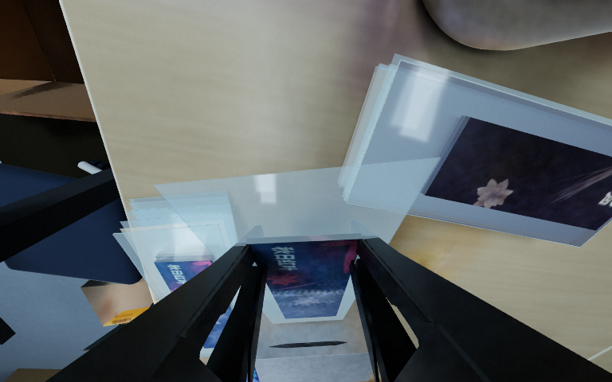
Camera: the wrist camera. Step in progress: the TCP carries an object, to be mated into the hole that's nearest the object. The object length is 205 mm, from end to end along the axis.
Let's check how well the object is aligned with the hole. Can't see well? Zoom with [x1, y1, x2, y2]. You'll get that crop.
[210, 32, 560, 382]
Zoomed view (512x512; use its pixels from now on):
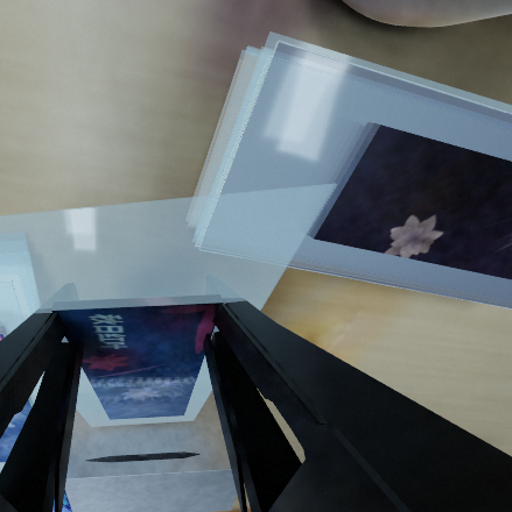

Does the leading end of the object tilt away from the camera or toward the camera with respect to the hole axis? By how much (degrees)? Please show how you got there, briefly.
If it were straight, the object would be seen about 27° from end-on
It's seen about 9° from end-on
Its back end leans 27 - 9 = 18° toward the camera, so its leading end points away from the camera
Answer: 18° away

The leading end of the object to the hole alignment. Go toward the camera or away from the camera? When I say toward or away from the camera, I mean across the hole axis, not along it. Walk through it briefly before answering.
Leading end at (142, 423), hole at (142, 457)
Gap along the axis ≈ 1.5 mm
Pushed straight in, it lands at (142, 424)
Its miss has a component of 32.4 px away from the camera
Scale that way ≈ 1.65 px/mm
Offset = 32.4 / 1.65 = 19.6 mm
Answer: Toward
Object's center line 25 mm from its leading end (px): (142, 416)
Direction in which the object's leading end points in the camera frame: [0.02, 0.71, 0.70]
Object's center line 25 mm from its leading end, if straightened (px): (141, 403)
